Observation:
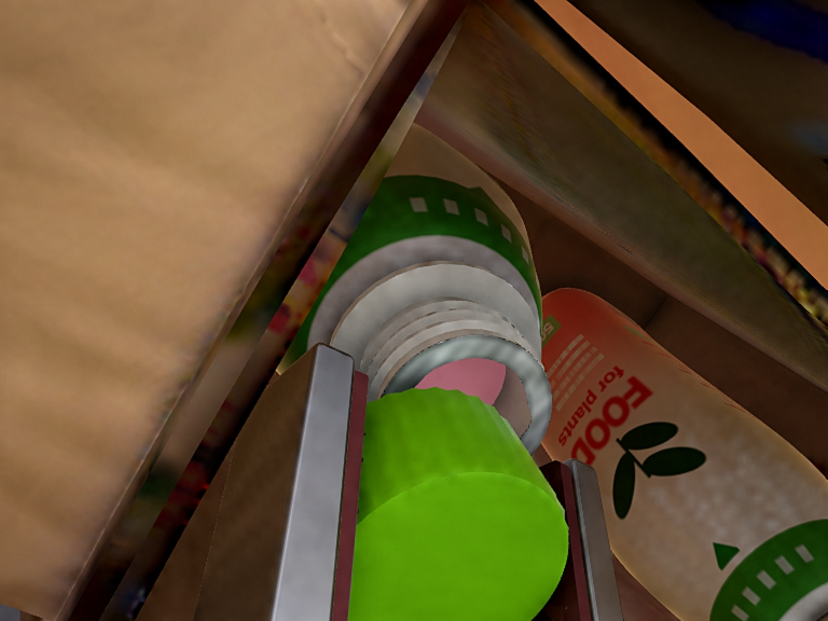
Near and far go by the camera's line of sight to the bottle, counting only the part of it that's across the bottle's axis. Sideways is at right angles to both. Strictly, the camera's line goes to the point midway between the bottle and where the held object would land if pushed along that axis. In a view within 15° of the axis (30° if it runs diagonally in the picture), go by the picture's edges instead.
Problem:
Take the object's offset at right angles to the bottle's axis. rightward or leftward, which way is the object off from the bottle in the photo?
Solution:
leftward

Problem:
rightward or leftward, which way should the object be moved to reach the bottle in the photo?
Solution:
rightward

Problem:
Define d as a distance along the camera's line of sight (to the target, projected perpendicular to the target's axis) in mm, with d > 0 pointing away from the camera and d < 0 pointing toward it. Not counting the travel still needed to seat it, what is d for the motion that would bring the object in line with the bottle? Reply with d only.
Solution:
-4

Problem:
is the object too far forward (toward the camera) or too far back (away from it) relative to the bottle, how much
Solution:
too far back, 4 mm

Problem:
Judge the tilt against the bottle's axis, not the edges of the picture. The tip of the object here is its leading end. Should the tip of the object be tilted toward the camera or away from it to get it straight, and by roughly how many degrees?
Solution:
Away from the camera, 3°

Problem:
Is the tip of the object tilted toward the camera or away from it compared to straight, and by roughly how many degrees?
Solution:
Toward the camera, 3°

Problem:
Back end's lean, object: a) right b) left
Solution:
a

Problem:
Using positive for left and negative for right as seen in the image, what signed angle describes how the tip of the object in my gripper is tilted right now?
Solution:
2°
